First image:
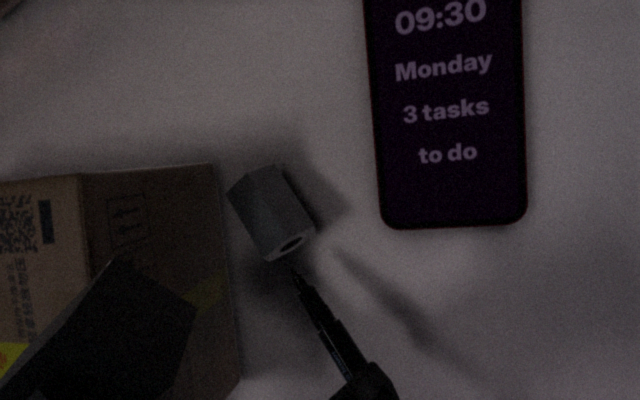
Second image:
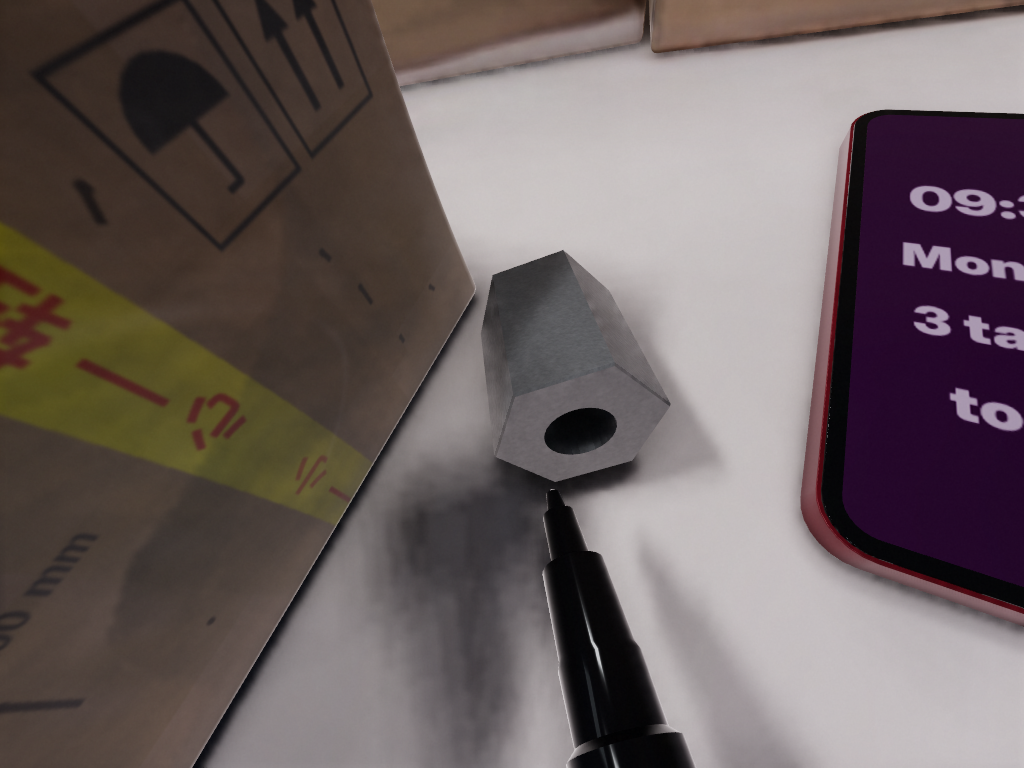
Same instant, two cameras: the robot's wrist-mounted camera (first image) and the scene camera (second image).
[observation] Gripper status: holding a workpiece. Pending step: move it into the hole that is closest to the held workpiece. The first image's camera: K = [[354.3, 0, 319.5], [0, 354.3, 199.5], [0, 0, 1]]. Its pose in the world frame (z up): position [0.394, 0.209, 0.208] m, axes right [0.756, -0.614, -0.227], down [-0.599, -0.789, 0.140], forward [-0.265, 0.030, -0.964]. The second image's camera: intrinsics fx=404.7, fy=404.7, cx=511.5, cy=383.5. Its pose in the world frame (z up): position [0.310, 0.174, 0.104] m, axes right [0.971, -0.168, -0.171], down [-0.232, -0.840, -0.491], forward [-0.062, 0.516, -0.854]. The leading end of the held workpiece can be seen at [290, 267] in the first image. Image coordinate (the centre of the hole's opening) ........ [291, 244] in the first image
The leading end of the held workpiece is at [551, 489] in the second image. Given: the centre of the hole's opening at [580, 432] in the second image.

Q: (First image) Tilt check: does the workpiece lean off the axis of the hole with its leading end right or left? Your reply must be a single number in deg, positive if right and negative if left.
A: -1

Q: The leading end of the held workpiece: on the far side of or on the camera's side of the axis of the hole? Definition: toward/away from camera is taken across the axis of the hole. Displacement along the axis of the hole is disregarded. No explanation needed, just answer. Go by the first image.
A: far side

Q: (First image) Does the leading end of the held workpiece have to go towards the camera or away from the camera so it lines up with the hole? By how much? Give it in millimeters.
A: 4.7 mm towards

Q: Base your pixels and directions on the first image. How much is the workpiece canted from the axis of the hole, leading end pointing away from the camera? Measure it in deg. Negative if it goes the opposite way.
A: 5

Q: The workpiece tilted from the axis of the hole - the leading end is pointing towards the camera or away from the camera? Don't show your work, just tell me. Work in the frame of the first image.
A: away
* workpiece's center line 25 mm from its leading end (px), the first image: [315, 306]
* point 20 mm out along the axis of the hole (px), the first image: [310, 275]
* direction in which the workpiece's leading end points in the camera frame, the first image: [-0.55, -0.76, 0.34]
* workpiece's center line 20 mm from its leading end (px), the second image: [582, 600]
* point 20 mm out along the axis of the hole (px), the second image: [609, 527]
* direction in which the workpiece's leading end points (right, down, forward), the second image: [-0.16, -0.63, 0.76]
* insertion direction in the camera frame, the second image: [-0.12, -0.70, 0.70]
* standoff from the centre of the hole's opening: 10.0 mm
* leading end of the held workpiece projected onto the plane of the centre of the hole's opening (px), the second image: [541, 445]
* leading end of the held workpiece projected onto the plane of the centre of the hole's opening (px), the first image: [281, 252]

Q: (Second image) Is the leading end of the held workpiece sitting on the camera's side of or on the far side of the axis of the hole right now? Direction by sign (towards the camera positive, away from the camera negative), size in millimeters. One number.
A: -1.2
